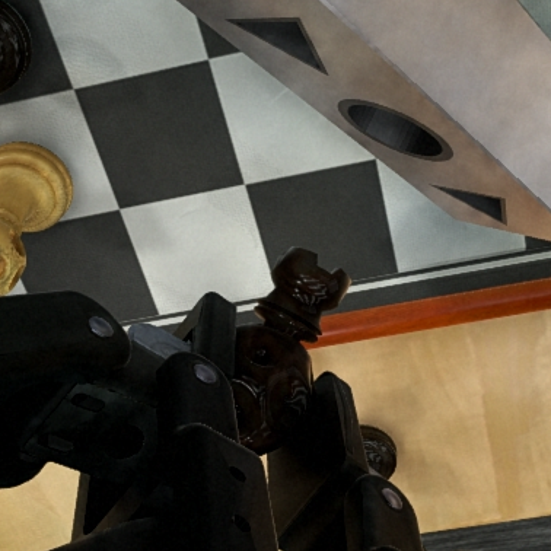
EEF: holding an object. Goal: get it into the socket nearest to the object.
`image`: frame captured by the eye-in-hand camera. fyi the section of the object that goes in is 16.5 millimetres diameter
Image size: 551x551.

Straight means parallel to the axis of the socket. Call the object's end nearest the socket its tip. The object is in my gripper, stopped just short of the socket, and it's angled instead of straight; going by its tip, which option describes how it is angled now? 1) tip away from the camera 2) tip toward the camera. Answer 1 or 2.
1

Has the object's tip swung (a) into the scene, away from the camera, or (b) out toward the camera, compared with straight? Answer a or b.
a

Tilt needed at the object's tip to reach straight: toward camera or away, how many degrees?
Toward, 9°

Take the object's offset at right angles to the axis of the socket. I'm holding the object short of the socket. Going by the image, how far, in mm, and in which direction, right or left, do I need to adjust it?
3 mm, right

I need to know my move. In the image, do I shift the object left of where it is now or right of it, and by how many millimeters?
Right of it, 3 mm

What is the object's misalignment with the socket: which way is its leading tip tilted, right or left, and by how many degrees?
Right, 2 degrees

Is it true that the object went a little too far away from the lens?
Yes

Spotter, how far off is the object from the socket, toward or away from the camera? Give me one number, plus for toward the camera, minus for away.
-5 mm
